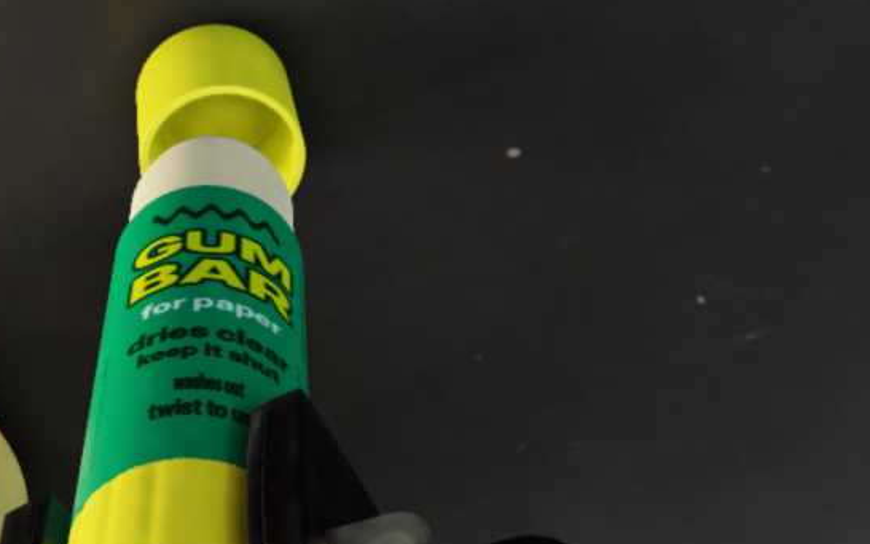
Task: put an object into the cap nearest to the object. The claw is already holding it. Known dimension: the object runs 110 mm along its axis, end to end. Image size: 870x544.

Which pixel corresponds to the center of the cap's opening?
[222, 160]

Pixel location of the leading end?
[212, 200]

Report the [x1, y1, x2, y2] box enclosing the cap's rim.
[147, 93, 297, 225]

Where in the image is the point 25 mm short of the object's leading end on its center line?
[208, 273]

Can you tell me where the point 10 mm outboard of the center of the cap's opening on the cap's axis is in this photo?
[226, 187]

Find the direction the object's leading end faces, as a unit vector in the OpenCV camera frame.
[0.03, -0.48, 0.88]

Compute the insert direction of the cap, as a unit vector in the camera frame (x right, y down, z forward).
[-0.07, -0.53, 0.85]

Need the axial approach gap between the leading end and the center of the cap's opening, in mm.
24.2

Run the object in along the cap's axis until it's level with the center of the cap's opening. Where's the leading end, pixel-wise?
[203, 134]

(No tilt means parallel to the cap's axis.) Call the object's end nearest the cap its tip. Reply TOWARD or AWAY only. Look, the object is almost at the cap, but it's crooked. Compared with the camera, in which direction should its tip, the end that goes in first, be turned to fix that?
TOWARD

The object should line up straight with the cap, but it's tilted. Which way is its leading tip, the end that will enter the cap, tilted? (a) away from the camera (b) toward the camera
a

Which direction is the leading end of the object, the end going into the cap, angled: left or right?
right

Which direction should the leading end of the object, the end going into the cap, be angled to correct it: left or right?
left

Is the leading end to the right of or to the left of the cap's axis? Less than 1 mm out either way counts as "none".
Left

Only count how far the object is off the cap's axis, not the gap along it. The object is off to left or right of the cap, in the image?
Left

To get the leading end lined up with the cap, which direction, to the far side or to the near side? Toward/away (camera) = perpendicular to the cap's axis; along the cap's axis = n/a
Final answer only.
Far side
